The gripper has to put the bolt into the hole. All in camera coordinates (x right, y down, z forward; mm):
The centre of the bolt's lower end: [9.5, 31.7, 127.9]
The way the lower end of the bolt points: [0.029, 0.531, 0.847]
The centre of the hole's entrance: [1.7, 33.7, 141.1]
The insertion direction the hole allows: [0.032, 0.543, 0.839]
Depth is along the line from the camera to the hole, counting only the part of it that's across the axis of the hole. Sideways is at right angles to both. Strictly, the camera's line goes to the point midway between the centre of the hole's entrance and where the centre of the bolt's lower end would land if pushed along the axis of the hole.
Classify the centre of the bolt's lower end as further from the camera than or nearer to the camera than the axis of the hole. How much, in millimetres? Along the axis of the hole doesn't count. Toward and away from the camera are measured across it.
5.3 mm nearer
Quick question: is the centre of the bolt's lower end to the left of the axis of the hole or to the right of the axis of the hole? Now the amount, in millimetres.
8.4 mm right
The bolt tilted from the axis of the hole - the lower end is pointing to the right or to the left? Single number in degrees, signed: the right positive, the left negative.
0
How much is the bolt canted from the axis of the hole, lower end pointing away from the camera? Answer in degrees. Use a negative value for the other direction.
1
